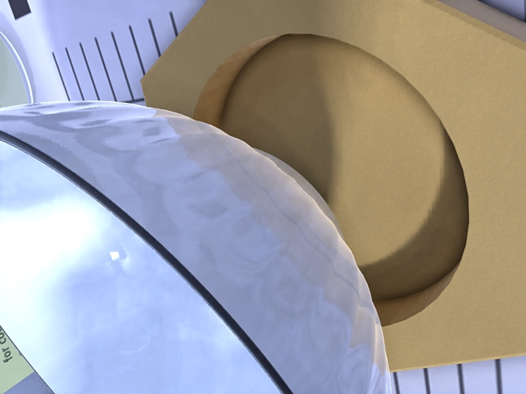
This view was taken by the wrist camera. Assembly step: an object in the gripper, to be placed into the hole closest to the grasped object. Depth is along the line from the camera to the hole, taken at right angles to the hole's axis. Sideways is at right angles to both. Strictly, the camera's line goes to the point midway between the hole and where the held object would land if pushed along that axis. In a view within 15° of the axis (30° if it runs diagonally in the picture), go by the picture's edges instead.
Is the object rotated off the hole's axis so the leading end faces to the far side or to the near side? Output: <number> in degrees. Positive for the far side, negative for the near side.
-6
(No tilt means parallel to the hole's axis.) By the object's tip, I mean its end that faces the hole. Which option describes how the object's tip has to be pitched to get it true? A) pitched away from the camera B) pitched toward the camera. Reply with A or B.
A
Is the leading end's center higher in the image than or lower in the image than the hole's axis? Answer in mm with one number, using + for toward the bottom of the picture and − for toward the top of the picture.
0.5
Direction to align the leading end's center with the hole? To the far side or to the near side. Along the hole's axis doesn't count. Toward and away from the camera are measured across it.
near side
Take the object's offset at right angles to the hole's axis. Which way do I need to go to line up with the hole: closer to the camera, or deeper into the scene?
Closer to the camera.
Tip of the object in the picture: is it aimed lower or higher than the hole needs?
higher
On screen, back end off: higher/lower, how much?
Lower, 6°
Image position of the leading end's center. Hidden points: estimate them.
(261, 231)
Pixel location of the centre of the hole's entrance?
(304, 196)
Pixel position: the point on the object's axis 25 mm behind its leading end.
(203, 287)
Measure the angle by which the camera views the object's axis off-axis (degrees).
53 deg
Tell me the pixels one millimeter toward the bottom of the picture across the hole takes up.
3.7
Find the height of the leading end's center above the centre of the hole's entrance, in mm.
6.2 mm
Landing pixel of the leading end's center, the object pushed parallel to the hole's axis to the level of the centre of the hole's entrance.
(273, 221)
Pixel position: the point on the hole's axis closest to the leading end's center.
(292, 205)
